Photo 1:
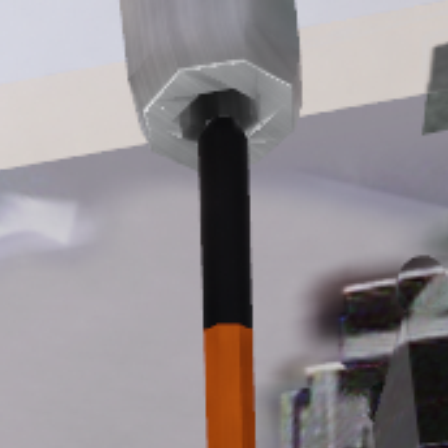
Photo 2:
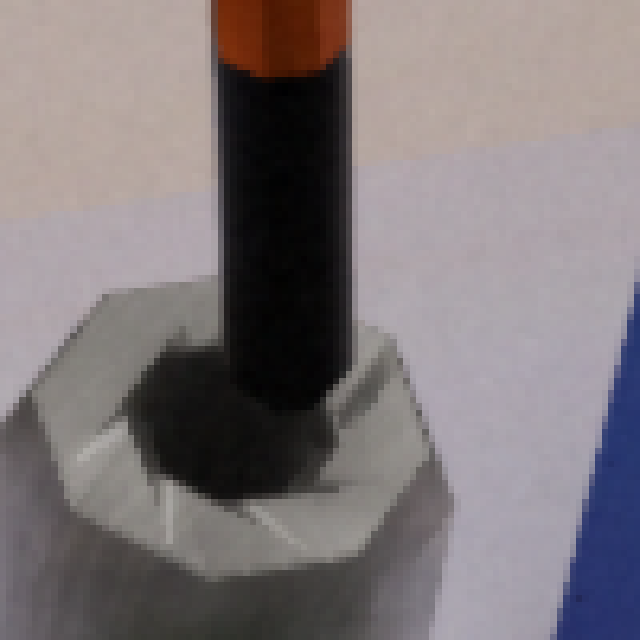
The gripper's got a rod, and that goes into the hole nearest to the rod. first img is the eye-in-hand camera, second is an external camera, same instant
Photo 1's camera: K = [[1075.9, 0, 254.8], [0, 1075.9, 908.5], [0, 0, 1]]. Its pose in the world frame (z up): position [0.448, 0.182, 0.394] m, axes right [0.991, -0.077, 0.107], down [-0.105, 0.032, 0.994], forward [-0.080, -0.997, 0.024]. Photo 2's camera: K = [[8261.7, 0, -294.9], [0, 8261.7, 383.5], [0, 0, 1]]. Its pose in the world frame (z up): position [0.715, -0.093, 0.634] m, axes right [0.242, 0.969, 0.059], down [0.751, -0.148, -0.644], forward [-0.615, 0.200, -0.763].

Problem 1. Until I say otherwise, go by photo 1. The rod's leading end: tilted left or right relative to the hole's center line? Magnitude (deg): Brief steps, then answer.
Leading end at [222, 122]
30 mm back along its center line: [228, 351]
If it were straight, that would be at [245, 339]
The difference has a component of 18.3 px left
At about 7.07 px/mm, that's 18.3 / 7.07 = 2.6 mm
Its tail end leans asin(2.6 / 30) = 5° that way, so its leading end points right
=> 5° right
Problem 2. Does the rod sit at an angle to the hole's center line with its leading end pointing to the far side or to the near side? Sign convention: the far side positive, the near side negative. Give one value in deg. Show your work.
Leading end at [222, 122]
30 mm back along its center line: [228, 351]
If it were straight, that would be at [245, 339]
The difference has a component of 11.6 px to the far side
At about 3.52 px/mm, that's 11.6 / 3.52 = 3.3 mm
Its tail end leans asin(3.3 / 30) = 6° that way, so its leading end points to the near side
=> -6
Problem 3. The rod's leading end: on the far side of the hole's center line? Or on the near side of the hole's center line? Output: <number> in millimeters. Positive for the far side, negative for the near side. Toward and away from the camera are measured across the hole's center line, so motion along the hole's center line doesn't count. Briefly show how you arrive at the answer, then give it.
Photo 1: leading end at [222, 122], hole at [220, 120]
Photo 2: leading end at [288, 391], hole at [233, 421]
Let g be the gap along the axis, d the offset away from photo 1's camera, and s the offset to the right in photo 1
s ≈ 0.2 mm
In photo 1 it looks 0.3 mm out along the axis: 0.82 g + 0.57 d = 0.3
In photo 2 it looks 2.8 mm across the axis (right is positive): -0.93 d + 0.37 s = 2.8
Solving: g = 2.4 mm, d = -2.9 mm
=> -2.9
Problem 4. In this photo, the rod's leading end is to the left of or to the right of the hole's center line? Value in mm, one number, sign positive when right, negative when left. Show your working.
Leading end at [222, 122], hole at [220, 120]
Gap along the axis ≈ 2.3 mm
Pushed straight in, it lands at [220, 106]
Its miss has a component of 1.7 px right
Scale that way ≈ 7.13 px/mm
Offset = 1.7 / 7.13 = 0.2 mm
=> 0.2
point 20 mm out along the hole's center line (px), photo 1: [235, 262]
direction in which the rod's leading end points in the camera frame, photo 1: [-0.02, -0.99, -0.14]
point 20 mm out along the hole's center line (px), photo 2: [273, 181]
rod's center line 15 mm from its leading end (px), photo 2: [284, 199]
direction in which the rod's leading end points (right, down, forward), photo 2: [0.07, 0.69, 0.72]
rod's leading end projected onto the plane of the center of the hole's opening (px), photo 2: [284, 418]
